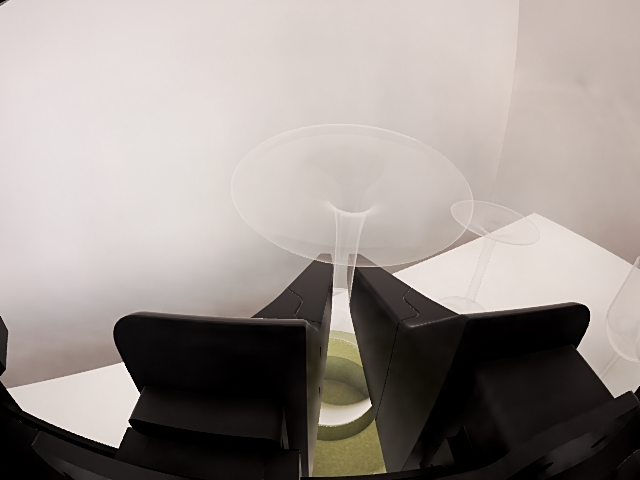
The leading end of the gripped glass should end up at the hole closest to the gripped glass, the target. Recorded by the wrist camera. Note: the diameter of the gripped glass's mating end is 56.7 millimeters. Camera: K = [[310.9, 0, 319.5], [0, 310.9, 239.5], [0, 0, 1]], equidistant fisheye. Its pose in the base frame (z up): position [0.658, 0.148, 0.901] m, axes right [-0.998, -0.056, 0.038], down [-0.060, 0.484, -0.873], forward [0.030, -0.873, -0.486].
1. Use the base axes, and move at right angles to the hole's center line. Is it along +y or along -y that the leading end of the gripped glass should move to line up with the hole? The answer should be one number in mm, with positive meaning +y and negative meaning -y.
-0.5

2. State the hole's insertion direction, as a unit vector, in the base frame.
[0.00, 0.00, -1.00]

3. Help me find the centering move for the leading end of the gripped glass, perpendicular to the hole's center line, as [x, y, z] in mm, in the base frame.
[0.1, -0.5, 0.0]

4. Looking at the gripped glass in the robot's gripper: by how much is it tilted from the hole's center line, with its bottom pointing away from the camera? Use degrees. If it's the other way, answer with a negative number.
15.3

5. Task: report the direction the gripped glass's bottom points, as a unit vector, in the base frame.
[-0.01, -0.26, -0.96]
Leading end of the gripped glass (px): [330, 380]
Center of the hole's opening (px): [328, 394]
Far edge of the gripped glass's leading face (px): [334, 339]
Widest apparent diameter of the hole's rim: 105 px
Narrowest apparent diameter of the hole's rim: 85 px
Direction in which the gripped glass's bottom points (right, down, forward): [-0.01, 0.72, 0.70]
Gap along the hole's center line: 15.6 mm
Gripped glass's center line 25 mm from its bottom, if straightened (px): [333, 352]
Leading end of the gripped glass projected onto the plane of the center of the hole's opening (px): [328, 395]
